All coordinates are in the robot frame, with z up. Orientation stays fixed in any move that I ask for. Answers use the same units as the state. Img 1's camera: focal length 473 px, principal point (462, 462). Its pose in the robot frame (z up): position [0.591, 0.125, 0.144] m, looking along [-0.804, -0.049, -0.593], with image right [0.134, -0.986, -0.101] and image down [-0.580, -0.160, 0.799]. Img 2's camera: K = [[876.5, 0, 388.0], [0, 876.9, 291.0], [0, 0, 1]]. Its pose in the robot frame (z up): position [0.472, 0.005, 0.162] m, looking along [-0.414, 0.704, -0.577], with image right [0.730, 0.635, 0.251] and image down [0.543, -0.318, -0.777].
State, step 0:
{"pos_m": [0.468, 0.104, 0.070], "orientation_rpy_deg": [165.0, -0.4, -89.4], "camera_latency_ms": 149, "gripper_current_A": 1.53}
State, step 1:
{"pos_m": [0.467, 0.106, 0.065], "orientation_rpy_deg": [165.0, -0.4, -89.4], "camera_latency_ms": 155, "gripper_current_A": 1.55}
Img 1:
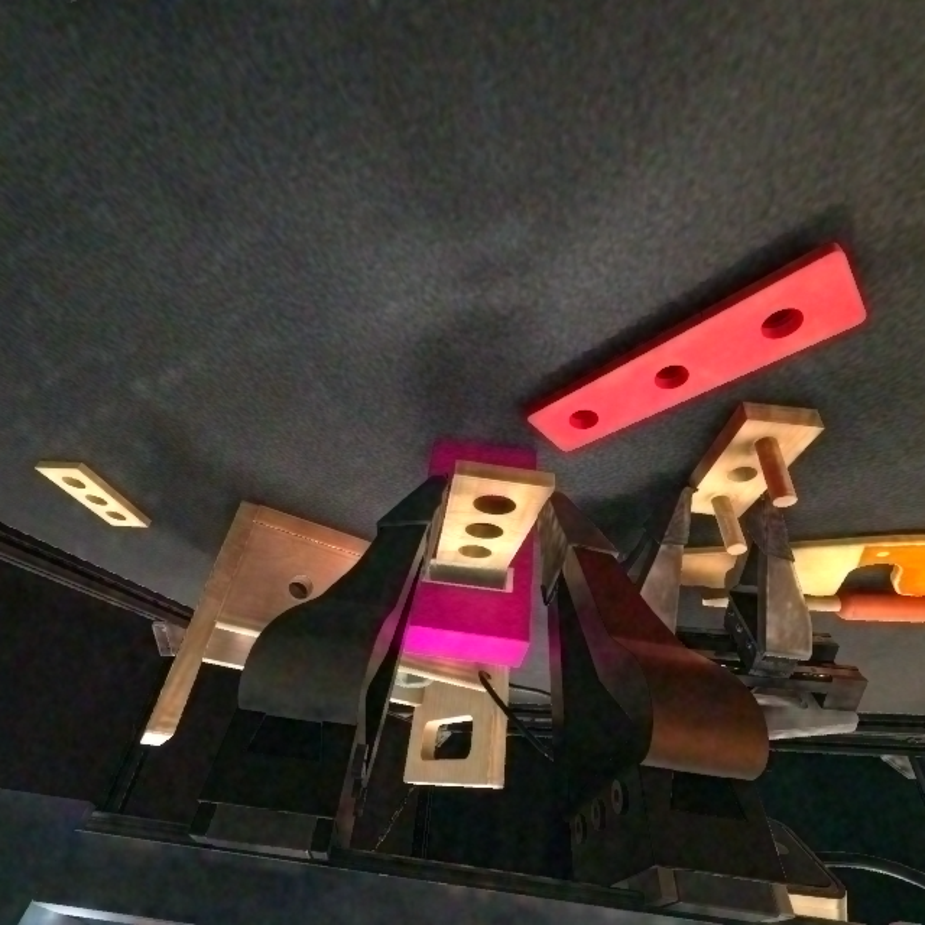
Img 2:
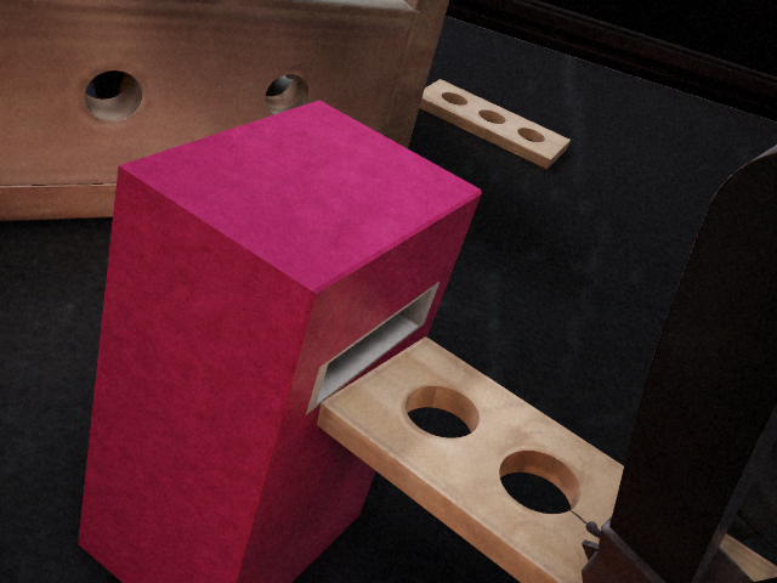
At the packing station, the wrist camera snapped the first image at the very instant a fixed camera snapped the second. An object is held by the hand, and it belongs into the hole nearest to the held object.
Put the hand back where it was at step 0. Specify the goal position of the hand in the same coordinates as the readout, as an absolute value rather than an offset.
[0.468, 0.104, 0.070]
